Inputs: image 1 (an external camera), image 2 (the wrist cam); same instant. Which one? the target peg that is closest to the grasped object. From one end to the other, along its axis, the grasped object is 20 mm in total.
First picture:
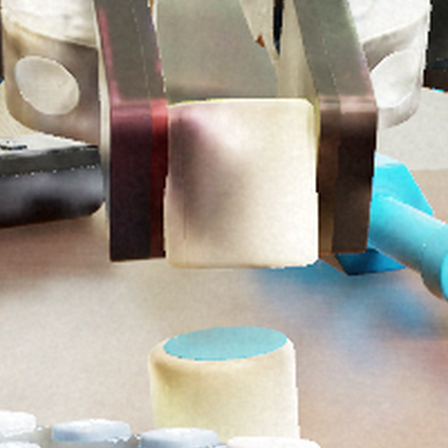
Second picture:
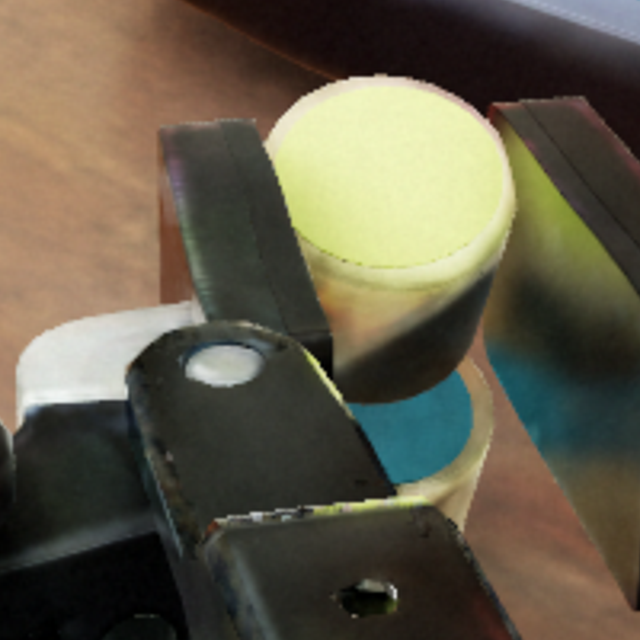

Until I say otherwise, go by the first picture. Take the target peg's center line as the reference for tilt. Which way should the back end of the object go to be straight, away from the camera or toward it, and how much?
Toward the camera, 10 degrees.
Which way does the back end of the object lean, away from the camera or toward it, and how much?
Away from the camera, 10 degrees.
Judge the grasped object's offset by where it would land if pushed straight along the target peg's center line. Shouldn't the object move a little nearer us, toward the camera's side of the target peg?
No
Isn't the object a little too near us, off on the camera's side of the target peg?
Yes
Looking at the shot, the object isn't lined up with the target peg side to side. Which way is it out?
Right
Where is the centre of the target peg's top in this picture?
[219, 343]
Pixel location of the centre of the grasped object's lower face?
[242, 265]
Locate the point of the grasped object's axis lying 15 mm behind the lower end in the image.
[238, 140]
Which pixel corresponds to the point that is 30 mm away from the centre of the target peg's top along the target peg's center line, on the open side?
[201, 98]
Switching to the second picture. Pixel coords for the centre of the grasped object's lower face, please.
[358, 306]
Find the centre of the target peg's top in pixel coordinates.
[384, 393]
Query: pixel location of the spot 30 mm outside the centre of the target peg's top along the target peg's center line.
[446, 142]
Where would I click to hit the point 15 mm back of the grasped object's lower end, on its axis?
[382, 205]
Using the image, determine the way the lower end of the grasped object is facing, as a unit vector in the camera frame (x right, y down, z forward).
[0.06, 0.54, 0.84]
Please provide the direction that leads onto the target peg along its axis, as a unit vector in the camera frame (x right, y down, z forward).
[0.01, 0.67, 0.74]
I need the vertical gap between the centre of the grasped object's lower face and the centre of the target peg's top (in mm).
9.8 mm
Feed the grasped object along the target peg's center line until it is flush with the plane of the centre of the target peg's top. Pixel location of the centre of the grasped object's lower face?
[341, 381]
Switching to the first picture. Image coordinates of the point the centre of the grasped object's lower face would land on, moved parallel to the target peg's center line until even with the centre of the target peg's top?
[247, 344]
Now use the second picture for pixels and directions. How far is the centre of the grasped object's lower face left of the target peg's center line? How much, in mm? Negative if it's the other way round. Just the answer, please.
3.6
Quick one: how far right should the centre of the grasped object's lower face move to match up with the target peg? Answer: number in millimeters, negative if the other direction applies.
3.6
